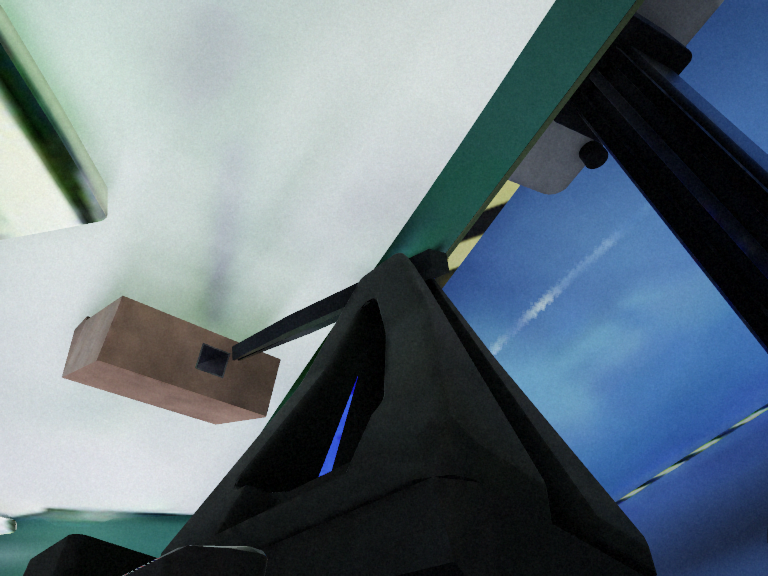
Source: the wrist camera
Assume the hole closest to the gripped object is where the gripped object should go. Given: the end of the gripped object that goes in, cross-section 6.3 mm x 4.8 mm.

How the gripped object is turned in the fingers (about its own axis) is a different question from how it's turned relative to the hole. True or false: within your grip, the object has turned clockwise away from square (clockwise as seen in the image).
False
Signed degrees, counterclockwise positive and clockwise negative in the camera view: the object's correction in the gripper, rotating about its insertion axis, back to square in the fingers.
-25°
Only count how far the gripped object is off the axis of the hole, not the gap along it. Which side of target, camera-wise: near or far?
Near.
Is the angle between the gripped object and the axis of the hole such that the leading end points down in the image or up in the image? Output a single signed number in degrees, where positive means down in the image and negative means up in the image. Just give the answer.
4
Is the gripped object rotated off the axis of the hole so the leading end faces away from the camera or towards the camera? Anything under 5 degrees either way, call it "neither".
neither
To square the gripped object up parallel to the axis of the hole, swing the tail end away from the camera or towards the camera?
towards
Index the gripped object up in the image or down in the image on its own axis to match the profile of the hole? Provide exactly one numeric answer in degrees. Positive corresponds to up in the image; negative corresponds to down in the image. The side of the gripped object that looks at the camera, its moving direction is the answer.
17
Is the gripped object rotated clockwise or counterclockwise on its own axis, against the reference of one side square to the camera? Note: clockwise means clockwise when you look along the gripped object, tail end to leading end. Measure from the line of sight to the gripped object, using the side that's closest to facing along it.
clockwise
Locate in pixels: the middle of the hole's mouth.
(213, 360)
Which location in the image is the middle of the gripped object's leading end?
(235, 353)
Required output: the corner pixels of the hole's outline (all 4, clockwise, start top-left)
(204, 344), (228, 354), (222, 376), (196, 367)
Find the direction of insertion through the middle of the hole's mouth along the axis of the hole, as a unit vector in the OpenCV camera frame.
[-0.66, 0.24, 0.71]
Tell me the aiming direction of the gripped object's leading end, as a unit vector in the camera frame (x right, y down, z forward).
[-0.68, 0.31, 0.66]
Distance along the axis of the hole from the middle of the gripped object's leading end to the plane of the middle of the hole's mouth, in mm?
27.2 mm
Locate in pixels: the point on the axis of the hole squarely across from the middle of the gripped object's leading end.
(248, 349)
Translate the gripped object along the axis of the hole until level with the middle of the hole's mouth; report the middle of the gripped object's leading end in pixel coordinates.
(200, 365)
